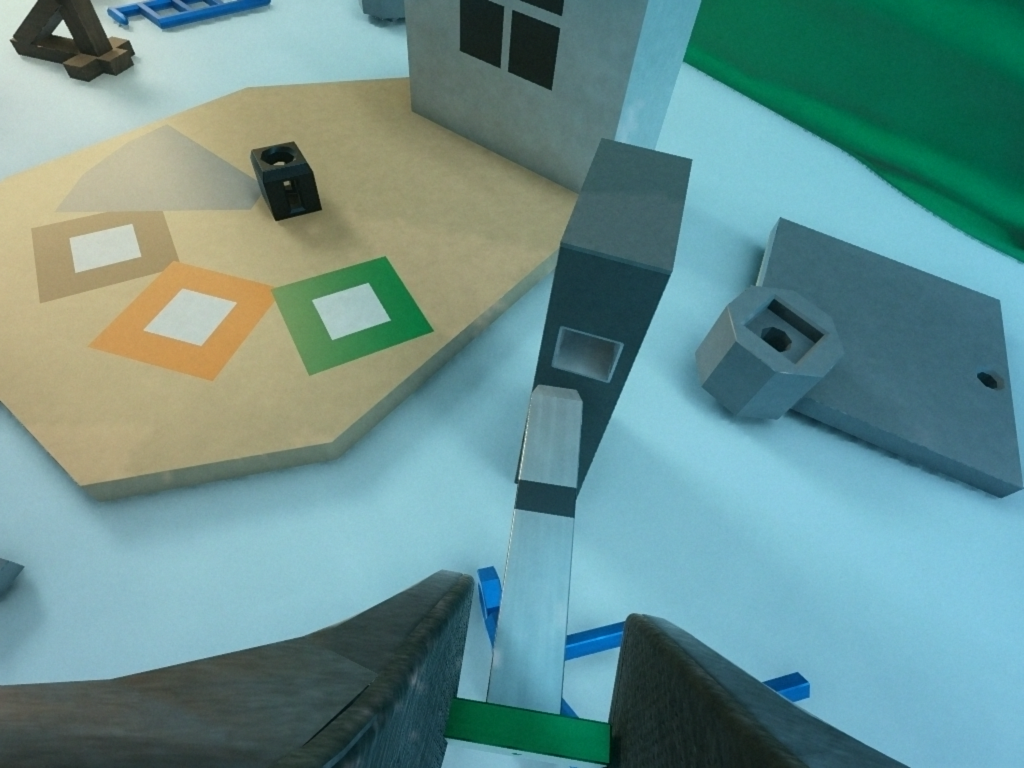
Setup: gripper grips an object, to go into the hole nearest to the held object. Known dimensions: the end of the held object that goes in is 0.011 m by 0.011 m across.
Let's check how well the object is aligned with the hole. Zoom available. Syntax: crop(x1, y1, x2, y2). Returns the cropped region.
crop(410, 270, 740, 600)
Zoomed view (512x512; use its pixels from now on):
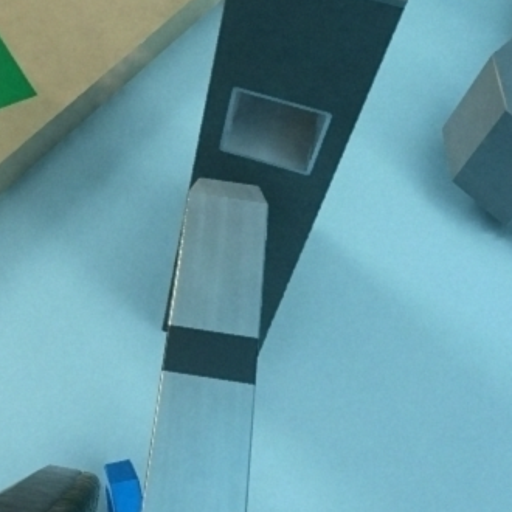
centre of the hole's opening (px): (272, 132)
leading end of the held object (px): (225, 198)
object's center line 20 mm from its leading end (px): (211, 323)
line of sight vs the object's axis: 53°
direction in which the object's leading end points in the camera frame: [0.14, -0.78, 0.61]
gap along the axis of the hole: 9.3 mm
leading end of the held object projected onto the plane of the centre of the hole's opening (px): (240, 150)

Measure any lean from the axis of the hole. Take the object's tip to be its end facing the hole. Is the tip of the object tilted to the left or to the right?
The tip is tilted to the left.

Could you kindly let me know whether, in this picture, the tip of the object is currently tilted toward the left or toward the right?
The tip is tilted toward the left.

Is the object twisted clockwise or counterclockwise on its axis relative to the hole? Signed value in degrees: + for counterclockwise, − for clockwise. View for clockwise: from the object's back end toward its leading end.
2

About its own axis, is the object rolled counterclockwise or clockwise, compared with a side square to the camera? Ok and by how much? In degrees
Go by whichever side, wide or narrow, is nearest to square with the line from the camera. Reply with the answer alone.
3° clockwise

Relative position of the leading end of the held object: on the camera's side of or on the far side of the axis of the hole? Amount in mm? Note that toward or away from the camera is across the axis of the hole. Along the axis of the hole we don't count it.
5.7 mm to the far side

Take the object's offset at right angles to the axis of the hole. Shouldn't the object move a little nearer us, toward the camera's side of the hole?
Yes
